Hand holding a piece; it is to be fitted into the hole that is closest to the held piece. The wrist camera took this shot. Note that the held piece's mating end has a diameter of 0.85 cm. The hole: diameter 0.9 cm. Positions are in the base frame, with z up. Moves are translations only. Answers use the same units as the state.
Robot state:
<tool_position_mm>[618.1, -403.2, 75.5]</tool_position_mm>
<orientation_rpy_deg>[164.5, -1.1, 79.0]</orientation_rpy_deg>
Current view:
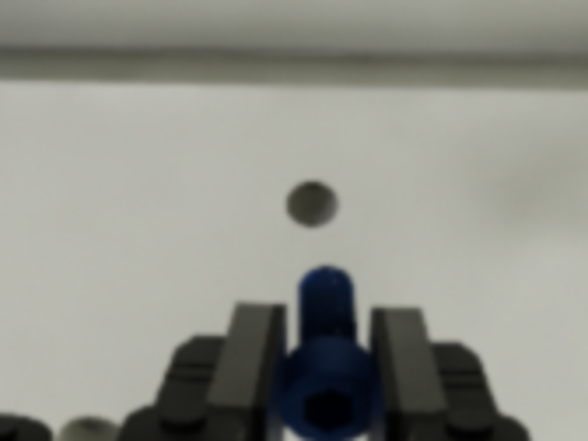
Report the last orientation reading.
[164.5, -1.1, 79.0]
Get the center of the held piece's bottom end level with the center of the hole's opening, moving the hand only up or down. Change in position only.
[0.0, 0.0, -32.0]
